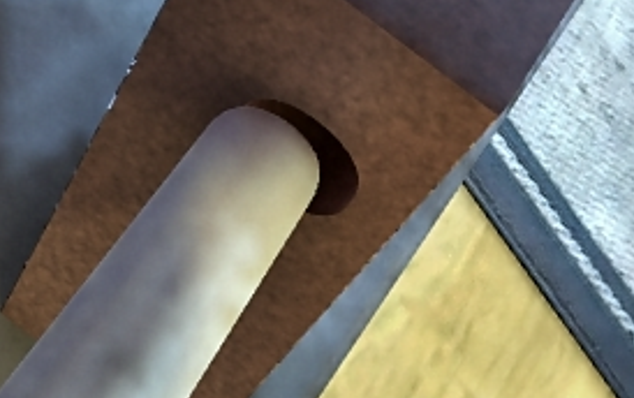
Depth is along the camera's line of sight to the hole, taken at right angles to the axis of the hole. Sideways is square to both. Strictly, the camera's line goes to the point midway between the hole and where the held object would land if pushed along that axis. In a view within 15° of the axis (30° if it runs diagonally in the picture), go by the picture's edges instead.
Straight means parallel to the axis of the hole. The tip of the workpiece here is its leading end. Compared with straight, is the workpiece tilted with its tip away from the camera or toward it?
It's tilted with its tip away from the camera.
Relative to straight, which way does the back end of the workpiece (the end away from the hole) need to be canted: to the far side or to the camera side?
Far side
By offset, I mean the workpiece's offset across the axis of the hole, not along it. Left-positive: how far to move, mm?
-2.3 mm
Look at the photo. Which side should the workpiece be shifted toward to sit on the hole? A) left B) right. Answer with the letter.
B
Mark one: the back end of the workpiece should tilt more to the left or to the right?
left
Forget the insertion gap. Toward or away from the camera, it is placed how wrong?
Too much toward the camera
